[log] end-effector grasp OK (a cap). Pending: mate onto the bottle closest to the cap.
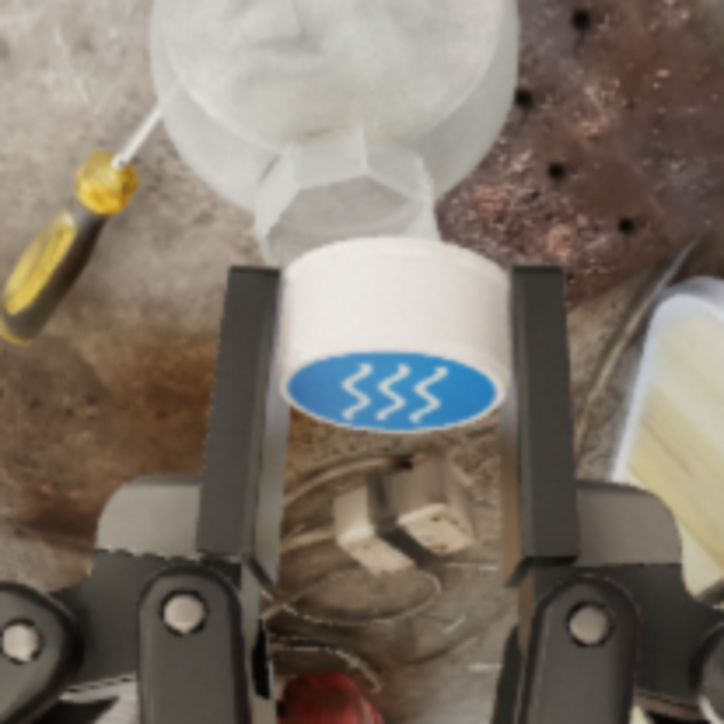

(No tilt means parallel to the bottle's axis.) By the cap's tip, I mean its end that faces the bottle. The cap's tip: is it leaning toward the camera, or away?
toward
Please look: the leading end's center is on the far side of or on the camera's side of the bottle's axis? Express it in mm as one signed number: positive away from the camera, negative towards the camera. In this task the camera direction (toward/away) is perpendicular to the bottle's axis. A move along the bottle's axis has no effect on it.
4.7
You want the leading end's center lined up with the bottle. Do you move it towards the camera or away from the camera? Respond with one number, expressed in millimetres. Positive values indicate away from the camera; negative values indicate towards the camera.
-4.7
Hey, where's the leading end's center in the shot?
(395, 298)
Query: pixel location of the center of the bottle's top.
(349, 244)
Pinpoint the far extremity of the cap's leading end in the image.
(405, 348)
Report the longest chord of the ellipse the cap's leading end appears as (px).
235 px
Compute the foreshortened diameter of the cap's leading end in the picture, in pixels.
111 px
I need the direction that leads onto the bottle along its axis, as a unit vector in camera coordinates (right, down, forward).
[-0.11, -0.52, 0.85]
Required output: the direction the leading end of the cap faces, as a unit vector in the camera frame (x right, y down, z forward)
[0.02, -0.78, 0.62]
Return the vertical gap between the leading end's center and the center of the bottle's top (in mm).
6.9 mm
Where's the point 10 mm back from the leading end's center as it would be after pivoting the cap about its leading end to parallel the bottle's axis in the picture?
(403, 351)
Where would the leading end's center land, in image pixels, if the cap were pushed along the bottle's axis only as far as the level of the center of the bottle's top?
(390, 265)
